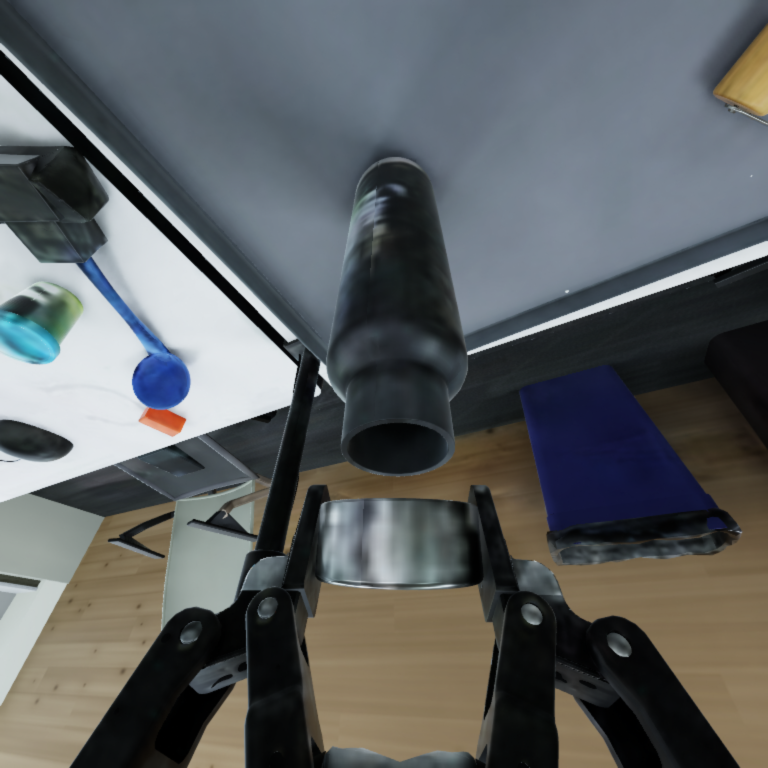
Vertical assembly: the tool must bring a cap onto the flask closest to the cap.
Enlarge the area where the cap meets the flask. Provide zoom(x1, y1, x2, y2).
zoom(240, 340, 530, 630)
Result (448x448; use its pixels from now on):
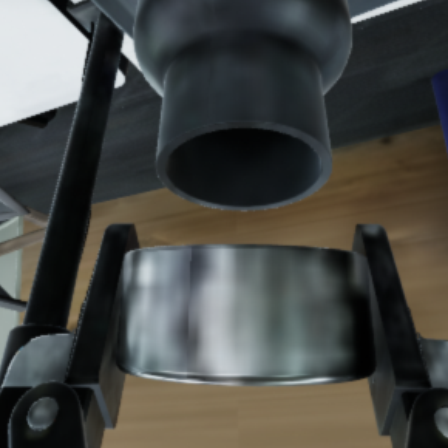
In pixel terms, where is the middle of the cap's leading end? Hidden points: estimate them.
x=244, y=256
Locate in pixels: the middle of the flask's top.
x=243, y=172
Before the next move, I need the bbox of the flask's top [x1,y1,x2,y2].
[155, 121, 332, 211]
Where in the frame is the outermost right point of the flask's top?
x=333, y=171
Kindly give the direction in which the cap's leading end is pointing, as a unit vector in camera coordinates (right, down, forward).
[0.01, -0.91, 0.41]
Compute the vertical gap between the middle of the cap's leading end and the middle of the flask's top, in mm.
24
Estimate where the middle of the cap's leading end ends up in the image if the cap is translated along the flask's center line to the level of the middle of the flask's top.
x=243, y=165
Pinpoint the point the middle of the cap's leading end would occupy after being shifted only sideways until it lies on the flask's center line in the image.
x=245, y=261
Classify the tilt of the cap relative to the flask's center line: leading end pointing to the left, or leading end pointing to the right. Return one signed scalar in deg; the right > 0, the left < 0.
1
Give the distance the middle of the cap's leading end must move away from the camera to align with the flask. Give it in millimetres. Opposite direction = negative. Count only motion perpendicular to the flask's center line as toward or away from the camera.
4
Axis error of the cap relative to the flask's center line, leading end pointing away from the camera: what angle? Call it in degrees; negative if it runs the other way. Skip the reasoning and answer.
-16
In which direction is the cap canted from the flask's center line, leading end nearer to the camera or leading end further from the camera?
nearer
